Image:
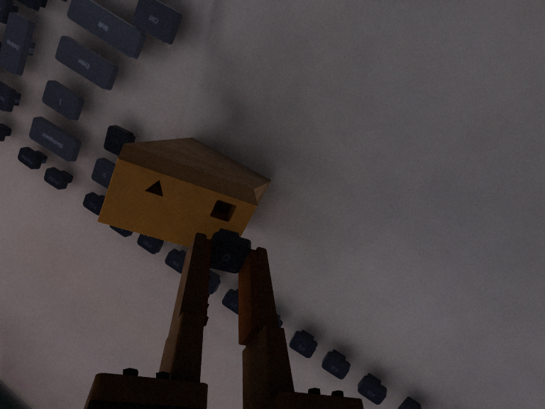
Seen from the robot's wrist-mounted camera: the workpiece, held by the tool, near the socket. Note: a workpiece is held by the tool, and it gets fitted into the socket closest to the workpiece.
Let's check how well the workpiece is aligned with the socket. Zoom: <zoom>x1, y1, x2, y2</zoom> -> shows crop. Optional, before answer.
<zoom>170, 170, 270, 270</zoom>
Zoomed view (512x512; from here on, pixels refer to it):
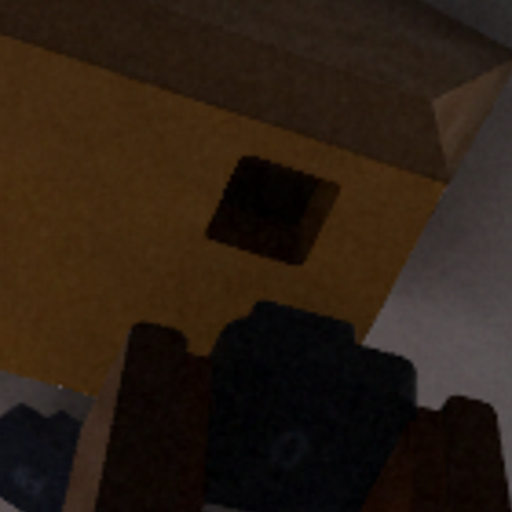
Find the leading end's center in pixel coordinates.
x=287, y=350
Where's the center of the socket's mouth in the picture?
x=272, y=211
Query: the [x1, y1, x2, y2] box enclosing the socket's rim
[202, 152, 343, 268]
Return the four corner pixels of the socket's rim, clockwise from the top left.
x=243, y=152, x=343, y=185, x=301, y=268, x=202, y=237
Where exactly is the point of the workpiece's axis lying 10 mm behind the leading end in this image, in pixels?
x=293, y=434
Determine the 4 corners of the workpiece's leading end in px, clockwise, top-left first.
x=257, y=297, x=357, y=324, x=317, y=400, x=218, y=375
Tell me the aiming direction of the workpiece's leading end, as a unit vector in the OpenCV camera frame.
[-0.14, -0.58, 0.80]
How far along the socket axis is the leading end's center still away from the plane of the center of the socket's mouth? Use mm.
20.3 mm
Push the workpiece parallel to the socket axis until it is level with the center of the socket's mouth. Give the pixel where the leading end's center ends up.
x=276, y=216
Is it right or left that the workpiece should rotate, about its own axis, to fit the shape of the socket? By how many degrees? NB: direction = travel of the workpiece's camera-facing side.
1 degree right
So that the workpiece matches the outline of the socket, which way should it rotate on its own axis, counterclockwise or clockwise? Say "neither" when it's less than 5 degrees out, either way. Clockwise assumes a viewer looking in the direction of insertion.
neither
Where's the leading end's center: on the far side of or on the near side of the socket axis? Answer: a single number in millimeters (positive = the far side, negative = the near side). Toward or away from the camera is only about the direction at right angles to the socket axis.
+0.5
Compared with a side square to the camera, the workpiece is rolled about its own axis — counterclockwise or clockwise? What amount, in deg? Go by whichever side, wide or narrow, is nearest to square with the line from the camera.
25 degrees clockwise
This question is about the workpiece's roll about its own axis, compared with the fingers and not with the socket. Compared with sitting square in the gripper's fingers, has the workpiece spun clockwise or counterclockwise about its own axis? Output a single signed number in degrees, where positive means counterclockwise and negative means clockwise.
-2
